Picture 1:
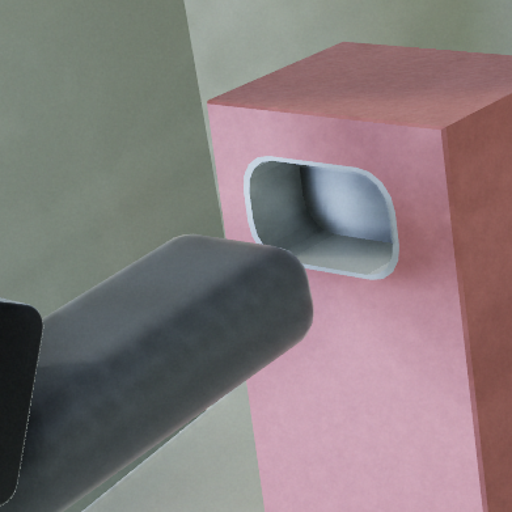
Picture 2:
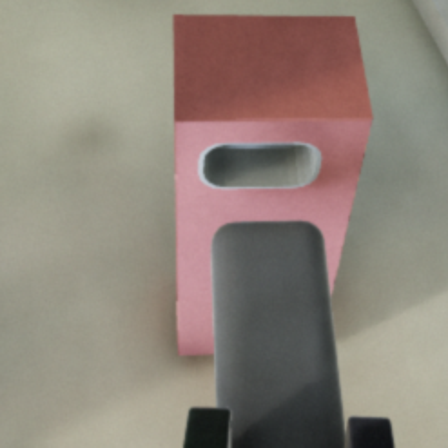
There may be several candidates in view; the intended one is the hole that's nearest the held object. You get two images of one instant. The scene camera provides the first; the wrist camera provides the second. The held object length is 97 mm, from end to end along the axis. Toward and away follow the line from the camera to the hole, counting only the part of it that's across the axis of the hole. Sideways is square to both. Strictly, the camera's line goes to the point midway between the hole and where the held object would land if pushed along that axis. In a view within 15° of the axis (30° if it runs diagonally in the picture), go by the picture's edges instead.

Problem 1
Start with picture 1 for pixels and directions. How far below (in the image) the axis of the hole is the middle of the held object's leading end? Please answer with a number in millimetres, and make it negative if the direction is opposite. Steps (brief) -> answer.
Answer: Leading end at (256, 275), hole at (319, 217)
Gap along the axis ≈ 14.7 mm
Pushed straight in, it lands at (325, 238)
Its miss has a component of 21.5 px toward the bottom of the picture
Scale that way ≈ 7.24 px/mm
Offset = 21.5 / 7.24 = 3.0 mm
So: 3.0

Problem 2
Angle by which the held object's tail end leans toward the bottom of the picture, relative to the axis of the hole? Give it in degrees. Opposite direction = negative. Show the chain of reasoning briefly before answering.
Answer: Leading end at (256, 275)
30 mm back along its center line: (101, 378)
If it were straight, that would be at (98, 361)
The difference has a component of 16.2 px toward the bottom of the picture
At about 8.18 px/mm, that's 16.2 / 8.18 = 2.0 mm
Its tail end leans asin(2.0 / 30) = 4° that way, so its leading end points toward the top of the picture
So: 4

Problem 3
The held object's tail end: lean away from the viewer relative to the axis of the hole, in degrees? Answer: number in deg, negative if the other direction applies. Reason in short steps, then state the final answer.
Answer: If it were straight, the held object would be seen about 47° from end-on
It's seen about 49° from end-on
Its tail end leans 49 - 47 = 2° away from the viewer, so its leading end points toward the viewer
So: 2
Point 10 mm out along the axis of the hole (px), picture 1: (273, 241)
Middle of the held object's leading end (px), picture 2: (266, 228)
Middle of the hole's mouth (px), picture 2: (260, 166)
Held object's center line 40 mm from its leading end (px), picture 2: (279, 408)
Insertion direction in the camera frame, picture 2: [-0.08, -0.79, 0.60]
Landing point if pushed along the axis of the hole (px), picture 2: (261, 174)

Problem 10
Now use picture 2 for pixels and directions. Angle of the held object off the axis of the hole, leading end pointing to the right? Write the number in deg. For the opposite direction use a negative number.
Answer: 0

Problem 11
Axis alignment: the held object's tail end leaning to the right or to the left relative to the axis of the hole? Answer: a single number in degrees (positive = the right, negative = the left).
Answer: 0
